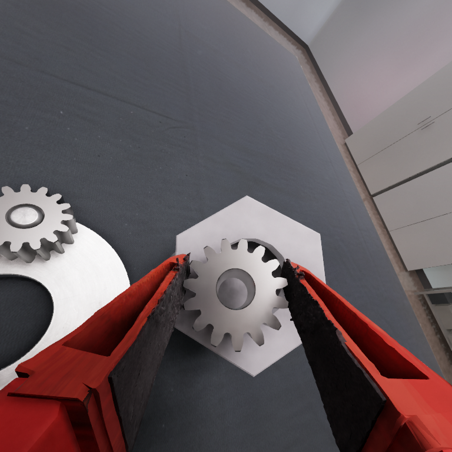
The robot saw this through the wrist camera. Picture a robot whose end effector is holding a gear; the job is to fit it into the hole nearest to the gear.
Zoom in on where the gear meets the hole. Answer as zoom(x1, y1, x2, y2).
zoom(110, 160, 330, 380)
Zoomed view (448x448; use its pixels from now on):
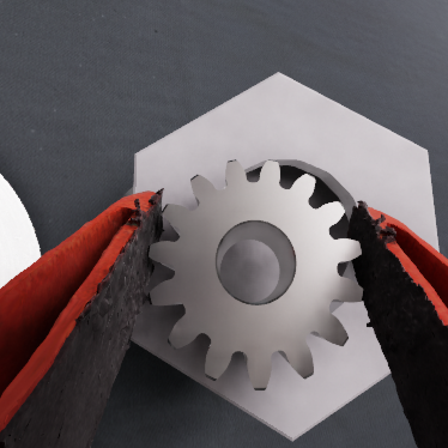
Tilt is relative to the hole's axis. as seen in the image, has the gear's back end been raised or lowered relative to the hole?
it's been raised.
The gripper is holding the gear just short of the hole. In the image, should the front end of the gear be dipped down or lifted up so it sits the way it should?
up
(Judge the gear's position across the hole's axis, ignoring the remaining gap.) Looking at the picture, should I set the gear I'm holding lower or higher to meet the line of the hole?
higher
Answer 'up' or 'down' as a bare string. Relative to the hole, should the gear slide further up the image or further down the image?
up
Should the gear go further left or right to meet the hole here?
right
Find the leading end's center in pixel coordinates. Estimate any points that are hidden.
(249, 270)
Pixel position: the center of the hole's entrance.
(285, 239)
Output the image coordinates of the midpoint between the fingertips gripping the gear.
(253, 235)
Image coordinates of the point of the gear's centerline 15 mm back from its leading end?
(253, 265)
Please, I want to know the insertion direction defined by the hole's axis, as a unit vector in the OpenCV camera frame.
[0.00, 0.20, 0.98]
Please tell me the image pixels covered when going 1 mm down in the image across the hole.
3.8
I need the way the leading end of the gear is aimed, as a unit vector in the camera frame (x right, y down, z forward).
[-0.01, 0.40, 0.92]
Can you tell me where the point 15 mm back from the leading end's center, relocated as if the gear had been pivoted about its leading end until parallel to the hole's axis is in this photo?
(252, 280)
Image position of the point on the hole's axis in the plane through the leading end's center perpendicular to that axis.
(288, 241)
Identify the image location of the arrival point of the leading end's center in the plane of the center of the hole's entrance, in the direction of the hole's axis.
(248, 266)
